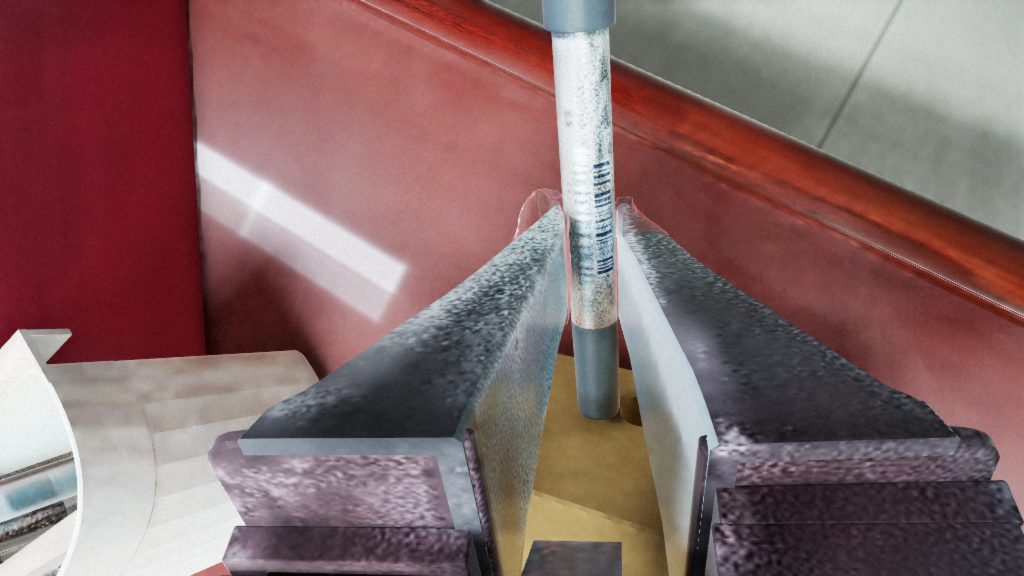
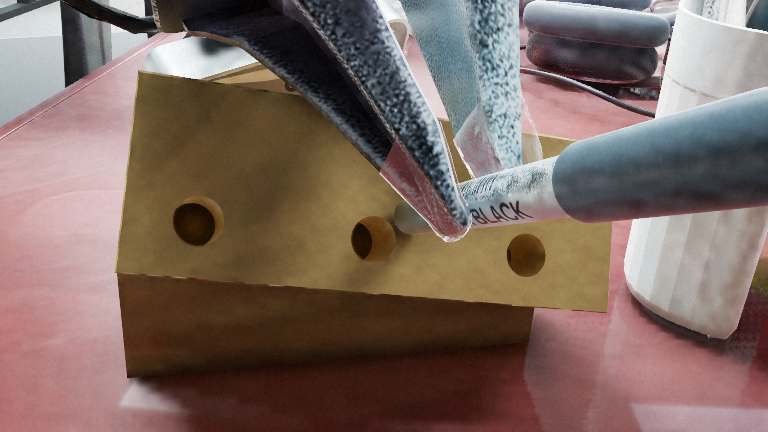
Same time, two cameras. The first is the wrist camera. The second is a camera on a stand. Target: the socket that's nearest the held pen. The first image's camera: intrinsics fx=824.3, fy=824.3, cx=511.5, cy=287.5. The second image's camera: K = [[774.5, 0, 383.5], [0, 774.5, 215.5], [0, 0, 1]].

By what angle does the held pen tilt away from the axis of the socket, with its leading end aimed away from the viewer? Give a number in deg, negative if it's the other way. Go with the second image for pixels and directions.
1.3

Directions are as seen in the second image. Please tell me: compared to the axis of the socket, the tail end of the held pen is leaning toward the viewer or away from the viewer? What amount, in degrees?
1.3° toward

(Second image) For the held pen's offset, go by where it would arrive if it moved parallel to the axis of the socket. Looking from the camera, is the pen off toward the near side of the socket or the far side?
Far side

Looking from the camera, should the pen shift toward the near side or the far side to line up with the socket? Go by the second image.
Near side

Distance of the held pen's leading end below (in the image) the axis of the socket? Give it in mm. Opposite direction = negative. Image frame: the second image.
-3.9

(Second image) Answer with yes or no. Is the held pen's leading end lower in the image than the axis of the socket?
no
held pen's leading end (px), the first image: (598, 409)
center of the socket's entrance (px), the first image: (646, 410)
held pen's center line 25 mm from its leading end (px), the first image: (593, 305)
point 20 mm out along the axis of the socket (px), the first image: (642, 329)
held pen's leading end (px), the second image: (410, 216)
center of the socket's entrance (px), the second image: (373, 239)
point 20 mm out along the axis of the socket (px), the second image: (401, 235)
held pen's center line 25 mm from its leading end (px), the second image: (449, 208)
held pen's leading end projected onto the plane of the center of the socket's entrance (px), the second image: (406, 217)
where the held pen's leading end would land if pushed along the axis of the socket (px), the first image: (599, 417)
